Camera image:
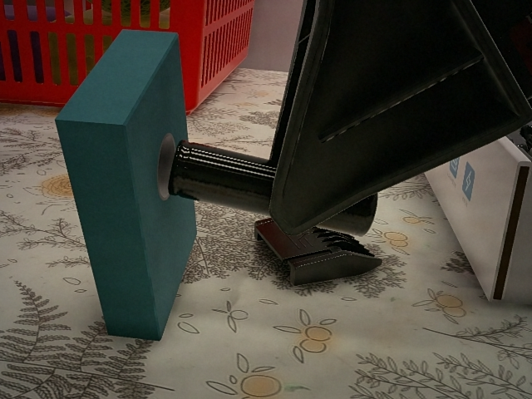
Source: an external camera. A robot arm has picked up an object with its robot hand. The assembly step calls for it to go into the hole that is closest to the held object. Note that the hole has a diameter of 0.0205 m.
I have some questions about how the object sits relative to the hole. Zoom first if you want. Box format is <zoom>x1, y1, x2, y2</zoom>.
<zoom>80, 70, 280, 270</zoom>
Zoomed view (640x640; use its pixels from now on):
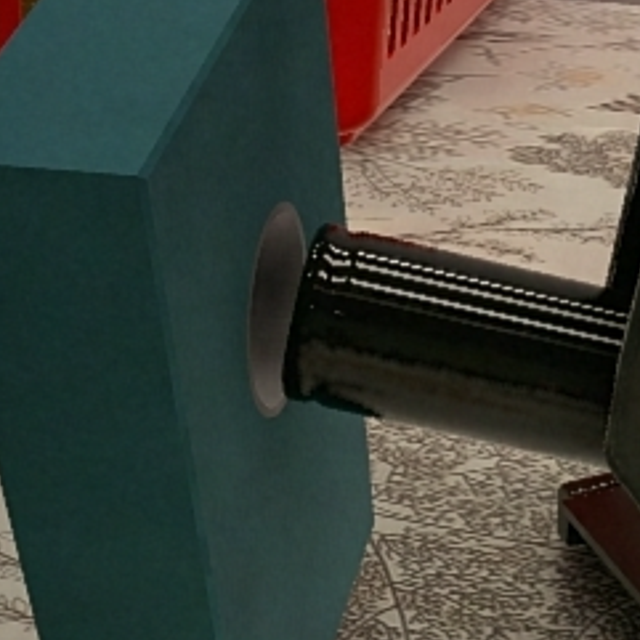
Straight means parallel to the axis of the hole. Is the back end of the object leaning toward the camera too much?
No
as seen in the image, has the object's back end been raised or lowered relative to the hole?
it's been lowered.
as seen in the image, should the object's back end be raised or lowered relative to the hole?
it should be raised.
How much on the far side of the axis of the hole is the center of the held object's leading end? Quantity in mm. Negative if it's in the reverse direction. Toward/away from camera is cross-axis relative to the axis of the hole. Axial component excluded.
-6.8
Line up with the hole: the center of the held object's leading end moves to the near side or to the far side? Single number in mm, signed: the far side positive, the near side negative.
+6.8
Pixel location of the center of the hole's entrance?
[278, 310]
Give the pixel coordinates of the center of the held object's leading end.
[297, 308]
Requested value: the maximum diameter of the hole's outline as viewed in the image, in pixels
195
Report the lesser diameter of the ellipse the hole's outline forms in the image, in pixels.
52
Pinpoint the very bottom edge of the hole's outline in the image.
[270, 408]
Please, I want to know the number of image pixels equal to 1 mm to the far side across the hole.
2.6
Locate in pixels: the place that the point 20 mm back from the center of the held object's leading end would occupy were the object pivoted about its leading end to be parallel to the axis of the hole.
[491, 325]
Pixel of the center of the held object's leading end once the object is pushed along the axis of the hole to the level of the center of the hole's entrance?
[260, 305]
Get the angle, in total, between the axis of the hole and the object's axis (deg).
14
